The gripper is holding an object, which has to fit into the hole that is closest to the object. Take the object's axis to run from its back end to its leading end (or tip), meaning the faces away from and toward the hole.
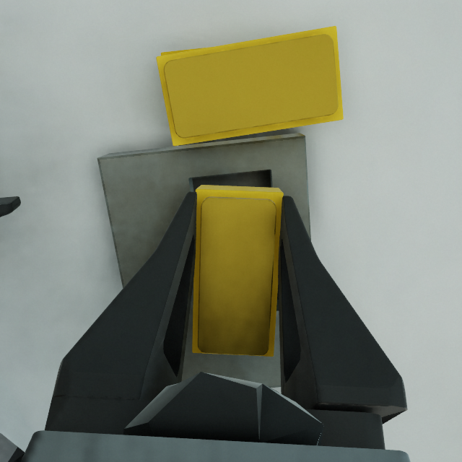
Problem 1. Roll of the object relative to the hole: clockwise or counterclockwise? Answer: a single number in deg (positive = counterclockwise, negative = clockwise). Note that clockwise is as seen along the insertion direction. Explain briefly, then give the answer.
Across its leading end, its midline runs from (198, 260) to (274, 264)
Matched to the hole, that would run from (199, 266) to (274, 259)
So it's rolled about 8° clockwise
Final answer: -8
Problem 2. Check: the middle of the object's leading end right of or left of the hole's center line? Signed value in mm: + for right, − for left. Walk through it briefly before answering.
Leading end at (236, 262), hole at (237, 247)
Gap along the axis ≈ 19.5 mm
Pushed straight in, it lands at (237, 247)
Its miss has a component of 0.5 px left
Scale that way ≈ 2.17 px/mm
Offset = 0.5 / 2.17 = 0.2 mm
Final answer: -0.2
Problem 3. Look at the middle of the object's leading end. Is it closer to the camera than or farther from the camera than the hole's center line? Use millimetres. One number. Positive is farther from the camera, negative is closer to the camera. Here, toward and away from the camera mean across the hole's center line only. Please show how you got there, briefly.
Leading end at (236, 262), hole at (237, 247)
Gap along the axis ≈ 19.5 mm
Pushed straight in, it lands at (237, 247)
Its miss has a component of 0.1 px farther from the camera
Scale that way ≈ 2.05 px/mm
Offset = 0.1 / 2.05 = 0.0 mm
Final answer: 0.0
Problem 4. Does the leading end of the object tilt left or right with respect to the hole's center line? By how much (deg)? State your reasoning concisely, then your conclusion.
Leading end at (236, 262)
20 mm back along its center line: (235, 276)
If it were straight, that would be at (236, 282)
The difference has a component of 0.3 px left
At about 2.7 px/mm, that's 0.3 / 2.7 = 0.1 mm
Its back end leans asin(0.1 / 20) = 0° that way
Final answer: 0°
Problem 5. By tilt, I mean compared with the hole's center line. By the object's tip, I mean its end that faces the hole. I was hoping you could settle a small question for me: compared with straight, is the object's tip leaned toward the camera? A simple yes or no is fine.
No
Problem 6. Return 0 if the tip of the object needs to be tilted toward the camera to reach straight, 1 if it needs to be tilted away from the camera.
0
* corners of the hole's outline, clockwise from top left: (188, 177), (271, 169), (282, 310), (207, 316)
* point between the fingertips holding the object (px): (239, 203)
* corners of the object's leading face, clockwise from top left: (200, 184), (279, 187), (270, 335), (197, 332)
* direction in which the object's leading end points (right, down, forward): [0.03, -0.19, 0.98]
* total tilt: 6°
